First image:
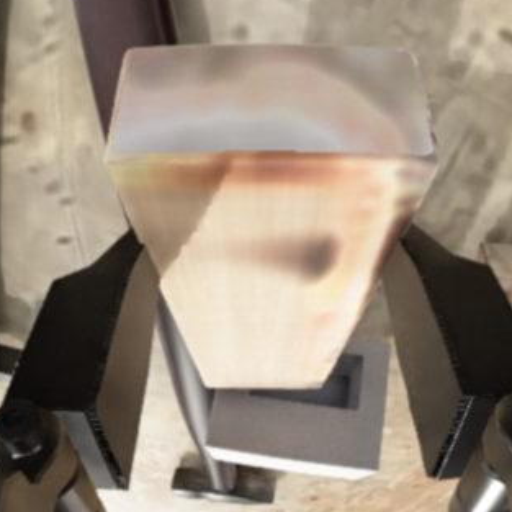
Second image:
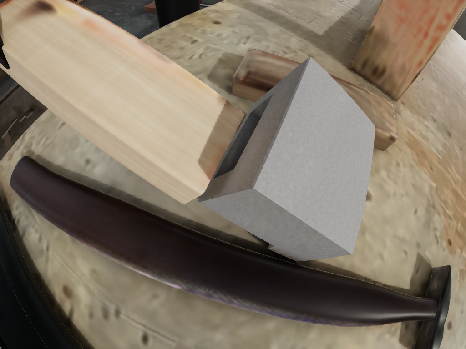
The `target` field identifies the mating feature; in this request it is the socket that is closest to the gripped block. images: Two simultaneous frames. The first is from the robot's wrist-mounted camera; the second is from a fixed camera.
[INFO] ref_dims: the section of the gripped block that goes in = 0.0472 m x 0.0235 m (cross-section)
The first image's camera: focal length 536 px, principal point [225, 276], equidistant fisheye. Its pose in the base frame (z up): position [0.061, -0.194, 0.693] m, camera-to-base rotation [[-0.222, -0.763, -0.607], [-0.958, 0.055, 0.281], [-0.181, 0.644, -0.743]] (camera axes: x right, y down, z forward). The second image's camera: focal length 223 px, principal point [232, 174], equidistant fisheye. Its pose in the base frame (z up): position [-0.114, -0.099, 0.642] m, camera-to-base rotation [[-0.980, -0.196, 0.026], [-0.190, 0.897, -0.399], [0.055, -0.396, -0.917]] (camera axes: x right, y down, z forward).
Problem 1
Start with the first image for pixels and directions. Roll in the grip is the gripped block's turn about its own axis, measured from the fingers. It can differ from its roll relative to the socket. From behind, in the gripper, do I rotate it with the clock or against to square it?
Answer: against

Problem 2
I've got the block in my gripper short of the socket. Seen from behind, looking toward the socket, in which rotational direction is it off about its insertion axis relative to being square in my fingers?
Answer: Clockwise

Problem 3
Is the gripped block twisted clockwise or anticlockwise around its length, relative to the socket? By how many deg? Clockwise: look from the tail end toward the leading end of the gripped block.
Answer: 9° anticlockwise

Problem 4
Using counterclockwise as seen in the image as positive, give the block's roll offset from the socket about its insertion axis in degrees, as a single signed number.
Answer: 9

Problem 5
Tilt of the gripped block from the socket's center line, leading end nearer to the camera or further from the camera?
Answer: Further

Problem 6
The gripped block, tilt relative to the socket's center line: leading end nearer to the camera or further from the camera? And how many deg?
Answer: 2° further

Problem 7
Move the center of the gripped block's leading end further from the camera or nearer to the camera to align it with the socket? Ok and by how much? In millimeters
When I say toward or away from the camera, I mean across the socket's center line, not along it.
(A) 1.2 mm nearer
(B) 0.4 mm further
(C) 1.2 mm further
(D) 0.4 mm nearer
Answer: A

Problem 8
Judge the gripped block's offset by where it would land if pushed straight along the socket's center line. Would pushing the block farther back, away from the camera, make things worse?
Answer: Yes

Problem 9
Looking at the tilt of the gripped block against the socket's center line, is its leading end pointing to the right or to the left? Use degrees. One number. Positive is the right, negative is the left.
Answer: 0

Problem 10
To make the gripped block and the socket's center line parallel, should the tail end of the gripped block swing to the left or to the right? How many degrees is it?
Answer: 0°
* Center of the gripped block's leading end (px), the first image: [263, 360]
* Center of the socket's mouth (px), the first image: [305, 375]
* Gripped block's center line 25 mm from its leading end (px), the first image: [264, 344]
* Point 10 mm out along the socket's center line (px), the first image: [307, 369]
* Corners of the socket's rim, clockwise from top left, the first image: [254, 339], [364, 355], [358, 410], [244, 394]
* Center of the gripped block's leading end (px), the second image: [215, 158]
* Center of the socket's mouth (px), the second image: [244, 134]
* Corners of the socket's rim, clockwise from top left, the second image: [250, 112], [273, 93], [233, 169], [213, 179]
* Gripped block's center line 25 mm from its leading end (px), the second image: [170, 126]
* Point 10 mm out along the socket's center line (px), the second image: [227, 123]
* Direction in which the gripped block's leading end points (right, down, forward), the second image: [0.78, 0.55, 0.29]
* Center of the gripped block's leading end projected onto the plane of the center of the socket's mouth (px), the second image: [226, 165]
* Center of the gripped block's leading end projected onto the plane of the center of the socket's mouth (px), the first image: [263, 364]
